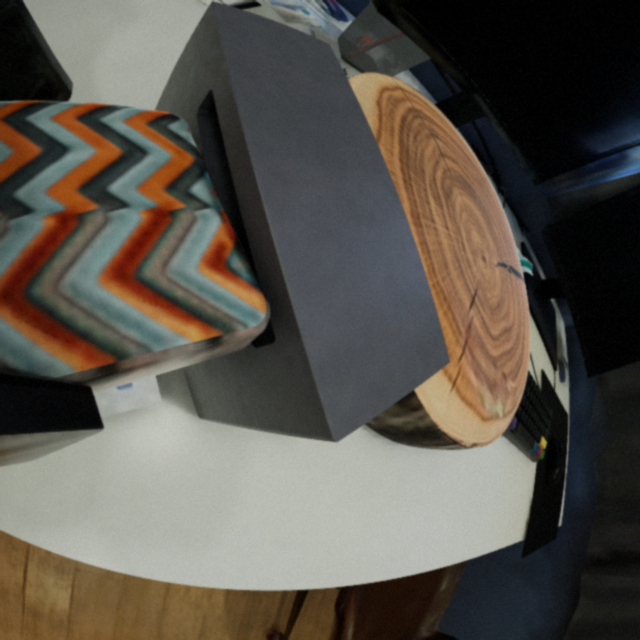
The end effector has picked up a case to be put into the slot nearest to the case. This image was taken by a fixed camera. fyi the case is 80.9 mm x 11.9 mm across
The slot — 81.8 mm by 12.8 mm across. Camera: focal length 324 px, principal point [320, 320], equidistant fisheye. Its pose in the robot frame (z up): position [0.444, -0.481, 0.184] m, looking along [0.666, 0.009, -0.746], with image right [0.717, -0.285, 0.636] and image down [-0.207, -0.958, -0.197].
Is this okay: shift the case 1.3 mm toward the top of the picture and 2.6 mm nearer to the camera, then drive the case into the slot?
Not yet. Tilt the case's rear end 4° toward the bottom of the picture and 6° further from the camera, pivoting on its leading end. Twist it 14° clockwise, as seen from its rear end. Then make that move, and push it straight in.
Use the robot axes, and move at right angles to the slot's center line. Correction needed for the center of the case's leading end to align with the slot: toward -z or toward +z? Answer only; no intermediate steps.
+z
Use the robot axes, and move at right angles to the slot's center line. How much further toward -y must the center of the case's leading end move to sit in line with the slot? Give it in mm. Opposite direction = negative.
+0.1
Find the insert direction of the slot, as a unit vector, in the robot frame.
[1.00, 0.00, 0.00]
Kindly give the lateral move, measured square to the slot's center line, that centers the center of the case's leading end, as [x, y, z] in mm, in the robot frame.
[0.0, -0.1, 2.9]
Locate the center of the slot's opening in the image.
[225, 203]
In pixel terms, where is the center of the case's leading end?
[211, 208]
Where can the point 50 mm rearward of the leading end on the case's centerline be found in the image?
[26, 213]
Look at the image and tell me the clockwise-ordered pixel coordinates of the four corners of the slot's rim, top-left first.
[211, 87], [277, 342], [252, 349], [196, 112]
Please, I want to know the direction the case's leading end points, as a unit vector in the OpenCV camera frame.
[0.63, -0.18, 0.76]
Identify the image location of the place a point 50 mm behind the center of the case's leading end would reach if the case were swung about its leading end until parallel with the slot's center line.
[28, 227]
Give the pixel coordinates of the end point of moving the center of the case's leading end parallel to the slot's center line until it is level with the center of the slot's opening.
[221, 207]
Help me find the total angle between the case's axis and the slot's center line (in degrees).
7°
